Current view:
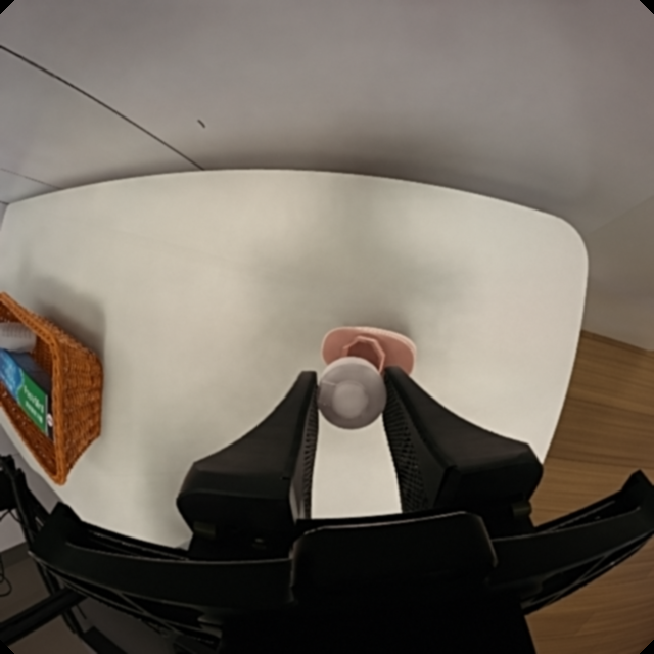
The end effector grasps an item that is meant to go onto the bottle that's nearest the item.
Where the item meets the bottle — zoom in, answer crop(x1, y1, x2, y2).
crop(290, 330, 420, 460)
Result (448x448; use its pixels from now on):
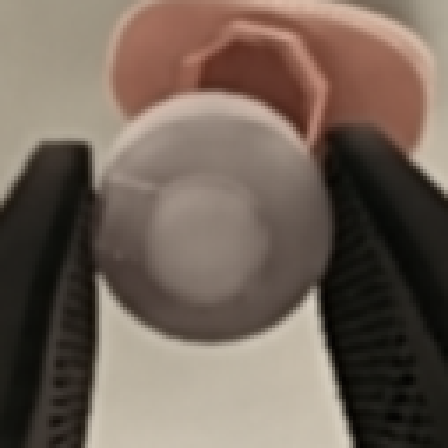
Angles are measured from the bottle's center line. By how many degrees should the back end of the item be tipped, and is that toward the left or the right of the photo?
13°, toward the left.
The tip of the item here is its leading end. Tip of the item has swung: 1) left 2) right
1
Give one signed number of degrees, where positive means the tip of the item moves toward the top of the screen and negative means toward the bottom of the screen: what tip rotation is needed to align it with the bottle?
-5
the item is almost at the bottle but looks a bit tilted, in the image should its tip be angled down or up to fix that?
its tip should be angled down.
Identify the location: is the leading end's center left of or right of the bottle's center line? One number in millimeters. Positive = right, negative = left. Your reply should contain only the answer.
-1.8
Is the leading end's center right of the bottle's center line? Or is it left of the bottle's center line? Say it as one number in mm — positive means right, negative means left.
-1.8
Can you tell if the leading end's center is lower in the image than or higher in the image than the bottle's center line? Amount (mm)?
Lower, 9.9 mm
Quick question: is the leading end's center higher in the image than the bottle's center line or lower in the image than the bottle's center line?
Lower
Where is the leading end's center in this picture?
[208, 197]
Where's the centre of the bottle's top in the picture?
[238, 104]
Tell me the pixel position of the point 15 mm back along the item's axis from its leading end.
[212, 237]
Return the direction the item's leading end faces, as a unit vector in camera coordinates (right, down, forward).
[0.05, -0.08, 1.00]
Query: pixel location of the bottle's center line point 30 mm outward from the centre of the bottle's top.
[188, 135]
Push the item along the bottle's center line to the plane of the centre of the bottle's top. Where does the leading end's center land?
[223, 182]
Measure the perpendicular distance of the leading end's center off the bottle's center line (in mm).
10.0 mm
